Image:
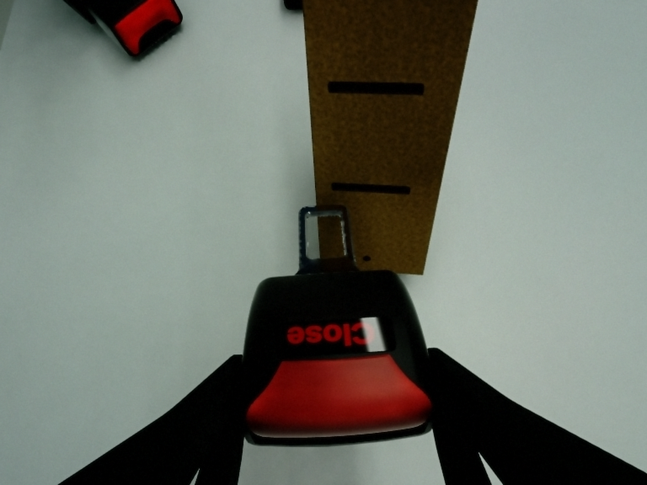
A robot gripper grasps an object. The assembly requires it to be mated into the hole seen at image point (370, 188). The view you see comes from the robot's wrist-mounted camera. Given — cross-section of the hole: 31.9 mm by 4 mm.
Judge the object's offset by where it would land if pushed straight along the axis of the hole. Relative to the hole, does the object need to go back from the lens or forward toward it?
Forward toward the lens, 4.9 mm.

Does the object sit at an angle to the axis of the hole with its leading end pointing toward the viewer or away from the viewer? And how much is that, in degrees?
1° toward

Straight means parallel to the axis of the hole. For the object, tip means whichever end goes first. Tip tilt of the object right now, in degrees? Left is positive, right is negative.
+11°

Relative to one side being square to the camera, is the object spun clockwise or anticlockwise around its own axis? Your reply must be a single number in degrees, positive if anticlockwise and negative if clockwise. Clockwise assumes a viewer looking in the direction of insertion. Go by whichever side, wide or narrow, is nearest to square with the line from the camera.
-1

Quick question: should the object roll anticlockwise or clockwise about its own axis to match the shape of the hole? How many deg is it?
1° anticlockwise
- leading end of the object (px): (322, 206)
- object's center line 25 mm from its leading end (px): (326, 253)
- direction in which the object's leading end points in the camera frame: [-0.05, -0.73, 0.68]

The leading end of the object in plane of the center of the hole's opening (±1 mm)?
no
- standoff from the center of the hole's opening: 10.1 mm
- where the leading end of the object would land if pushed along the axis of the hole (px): (326, 191)
